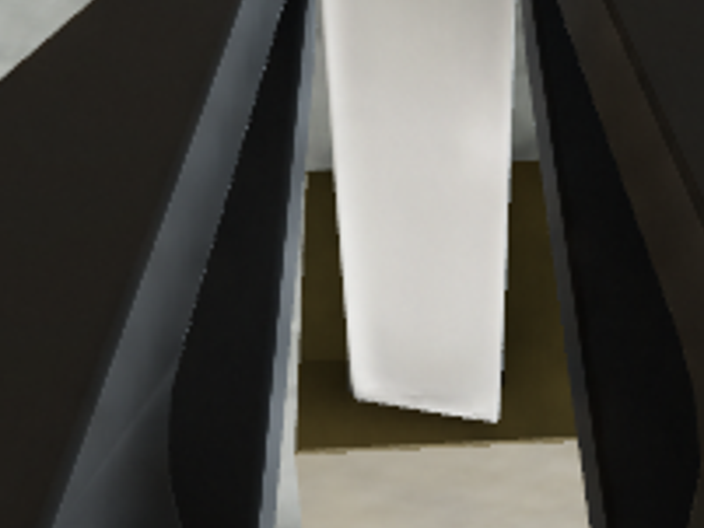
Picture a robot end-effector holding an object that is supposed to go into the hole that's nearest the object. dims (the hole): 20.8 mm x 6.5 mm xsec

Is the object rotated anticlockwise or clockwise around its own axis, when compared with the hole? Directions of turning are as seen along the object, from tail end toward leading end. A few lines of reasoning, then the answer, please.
Across its leading end, its midline runs from x=356, y=380 to x=499, y=403
Matched to the hole, that would run from x=354, y=395 to x=499, y=388
So it's rolled about 11° clockwise
Final answer: clockwise
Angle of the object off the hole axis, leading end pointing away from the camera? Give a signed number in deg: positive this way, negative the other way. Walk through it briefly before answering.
If it were straight, the object would be seen about 28° from end-on
It's seen about 28° from end-on
Its tail end leans 28 - 28 = 0°
Final answer: 0
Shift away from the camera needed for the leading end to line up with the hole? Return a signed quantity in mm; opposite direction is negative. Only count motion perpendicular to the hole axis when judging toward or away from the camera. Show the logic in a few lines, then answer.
Leading end at x=427, y=391, hole at x=425, y=363
Gap along the axis ≈ 0.0 mm
Pushed straight in, it lands at x=427, y=392
Its miss has a component of 28.6 px nearer to the camera
Scale that way ≈ 8.26 px/mm
Offset = 28.6 / 8.26 = 3.5 mm
Final answer: 3.5
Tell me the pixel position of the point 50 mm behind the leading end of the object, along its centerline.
x=420, y=128
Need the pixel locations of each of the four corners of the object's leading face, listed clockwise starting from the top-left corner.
x=359, y=360, x=501, y=382, x=498, y=424, x=352, y=400
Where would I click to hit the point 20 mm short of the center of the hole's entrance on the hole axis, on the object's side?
x=424, y=268
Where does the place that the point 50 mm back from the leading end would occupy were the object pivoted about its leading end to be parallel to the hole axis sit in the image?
x=422, y=130
